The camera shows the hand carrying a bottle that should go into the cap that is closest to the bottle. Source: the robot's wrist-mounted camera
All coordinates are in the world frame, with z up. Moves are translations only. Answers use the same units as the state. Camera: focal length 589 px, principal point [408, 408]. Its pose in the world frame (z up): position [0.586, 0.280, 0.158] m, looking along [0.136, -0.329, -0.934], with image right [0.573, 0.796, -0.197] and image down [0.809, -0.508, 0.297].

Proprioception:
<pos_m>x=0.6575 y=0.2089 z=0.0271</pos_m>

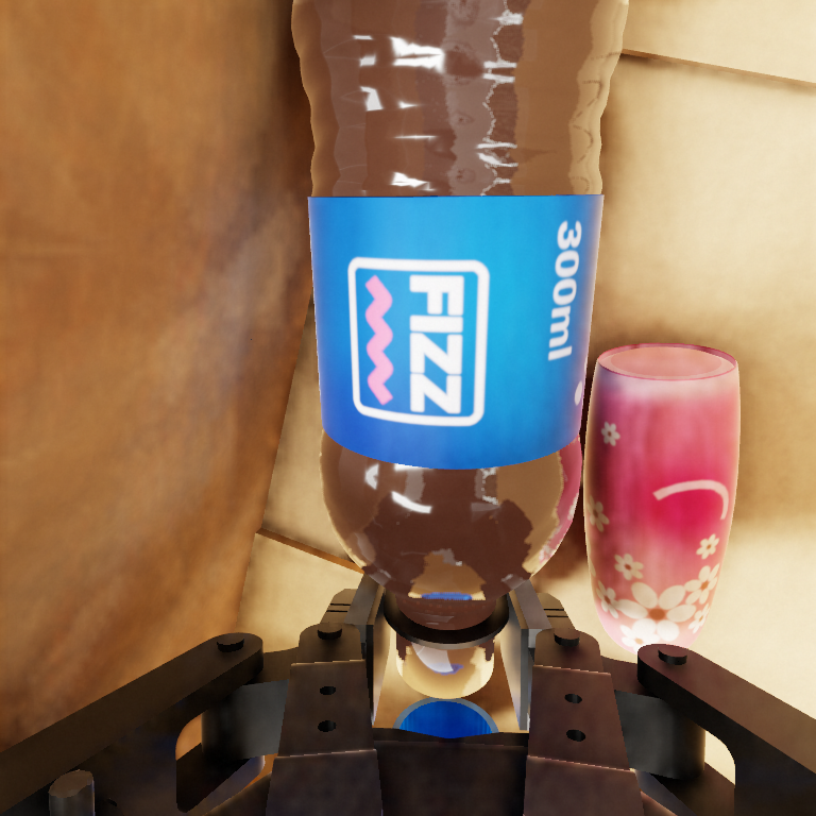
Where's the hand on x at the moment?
0.6575
